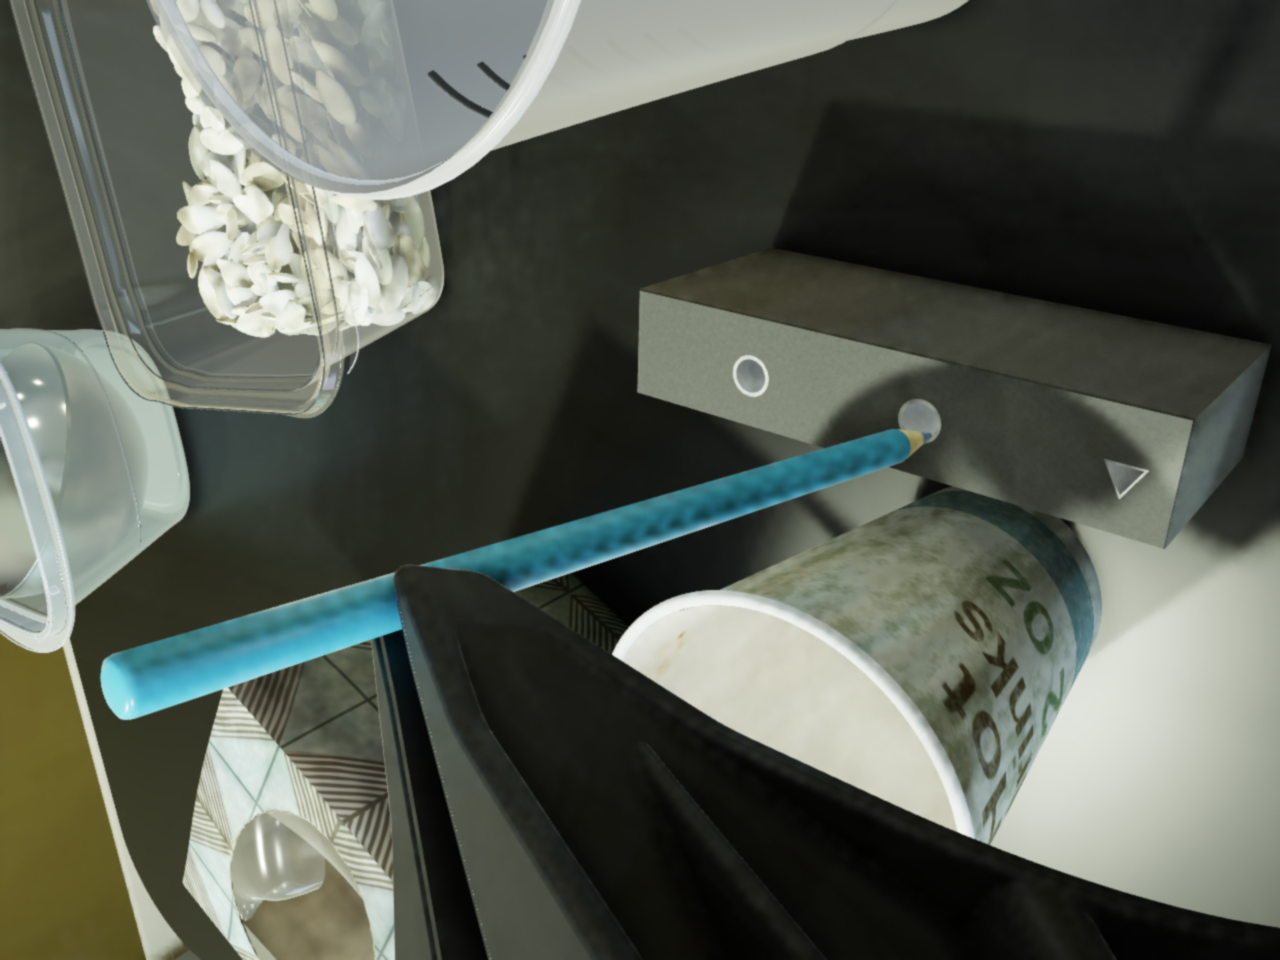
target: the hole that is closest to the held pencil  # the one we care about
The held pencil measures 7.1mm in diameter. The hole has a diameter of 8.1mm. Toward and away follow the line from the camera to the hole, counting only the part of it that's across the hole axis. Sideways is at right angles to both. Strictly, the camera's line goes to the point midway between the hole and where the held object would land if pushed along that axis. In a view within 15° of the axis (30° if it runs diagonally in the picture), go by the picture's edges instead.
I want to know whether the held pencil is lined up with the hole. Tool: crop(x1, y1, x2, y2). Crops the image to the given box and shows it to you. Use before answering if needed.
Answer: crop(860, 400, 1020, 560)
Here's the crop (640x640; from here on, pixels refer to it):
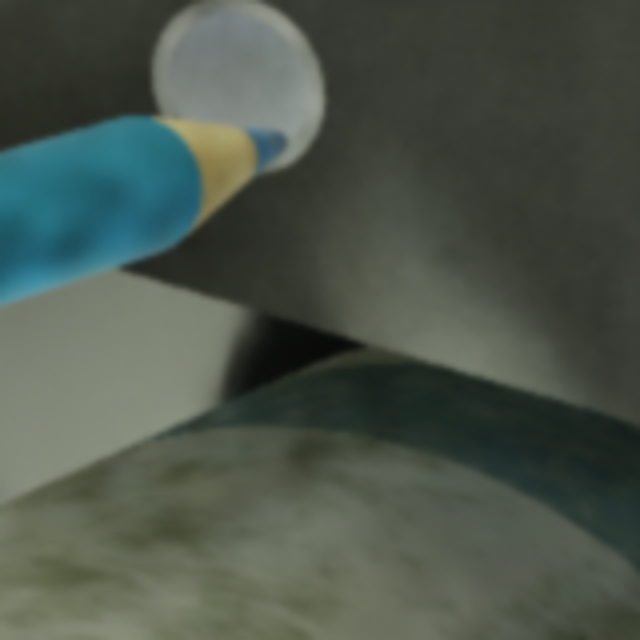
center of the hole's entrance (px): (237, 85)
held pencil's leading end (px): (278, 141)
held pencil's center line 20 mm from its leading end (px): (84, 201)
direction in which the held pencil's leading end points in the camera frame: [0.66, -0.18, 0.73]
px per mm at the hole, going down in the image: 18.8
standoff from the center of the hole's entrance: 2.4 mm
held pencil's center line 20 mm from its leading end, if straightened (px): (100, 255)
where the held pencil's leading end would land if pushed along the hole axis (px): (298, 128)
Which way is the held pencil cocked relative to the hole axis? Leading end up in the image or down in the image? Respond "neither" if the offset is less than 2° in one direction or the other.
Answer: down
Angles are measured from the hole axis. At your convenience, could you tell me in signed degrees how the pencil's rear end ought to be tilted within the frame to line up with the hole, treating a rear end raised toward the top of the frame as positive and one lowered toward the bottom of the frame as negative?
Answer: -7.7°
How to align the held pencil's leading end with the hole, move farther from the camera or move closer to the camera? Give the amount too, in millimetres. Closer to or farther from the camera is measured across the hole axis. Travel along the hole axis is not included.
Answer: farther, 1.7 mm
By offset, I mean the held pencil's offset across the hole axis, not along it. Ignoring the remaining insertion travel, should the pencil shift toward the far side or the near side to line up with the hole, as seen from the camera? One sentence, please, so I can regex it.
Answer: It should shift toward the far side.
